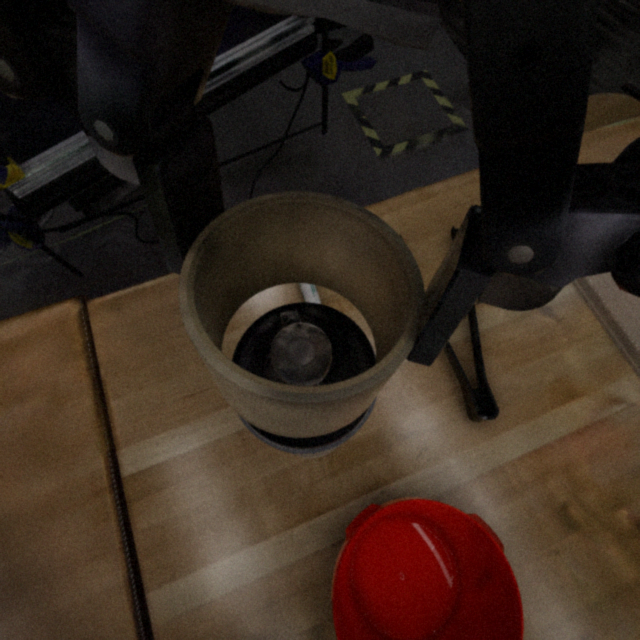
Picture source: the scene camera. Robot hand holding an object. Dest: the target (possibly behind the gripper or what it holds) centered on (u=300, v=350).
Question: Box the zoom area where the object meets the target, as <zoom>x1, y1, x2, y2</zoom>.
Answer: <zoom>130, 270, 400, 540</zoom>
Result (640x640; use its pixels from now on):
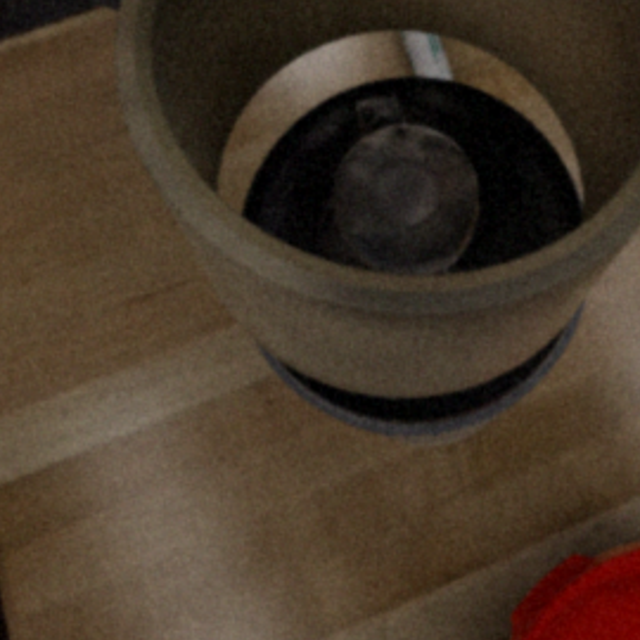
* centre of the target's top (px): (404, 190)
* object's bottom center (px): (403, 185)
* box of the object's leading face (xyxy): [191, 12, 606, 397]
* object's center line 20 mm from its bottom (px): (408, 129)
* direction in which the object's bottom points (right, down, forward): [-0.08, 0.45, 0.89]
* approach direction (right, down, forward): [0.00, 0.35, 0.94]
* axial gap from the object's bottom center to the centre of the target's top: 5 mm
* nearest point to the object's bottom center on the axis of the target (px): (403, 181)
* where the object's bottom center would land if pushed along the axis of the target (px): (404, 194)
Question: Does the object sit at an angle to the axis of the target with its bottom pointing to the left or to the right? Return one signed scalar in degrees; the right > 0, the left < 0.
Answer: -5
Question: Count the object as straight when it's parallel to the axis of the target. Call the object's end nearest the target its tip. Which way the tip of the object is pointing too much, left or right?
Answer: It points too much to the left.
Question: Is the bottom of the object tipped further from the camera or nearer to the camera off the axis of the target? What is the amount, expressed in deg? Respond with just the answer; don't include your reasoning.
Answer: 5 deg nearer
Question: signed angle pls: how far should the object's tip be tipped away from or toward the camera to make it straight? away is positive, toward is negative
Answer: +5°
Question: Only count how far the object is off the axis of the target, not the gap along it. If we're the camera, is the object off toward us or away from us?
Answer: toward us
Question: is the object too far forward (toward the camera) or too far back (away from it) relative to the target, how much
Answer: too far forward, 1 mm
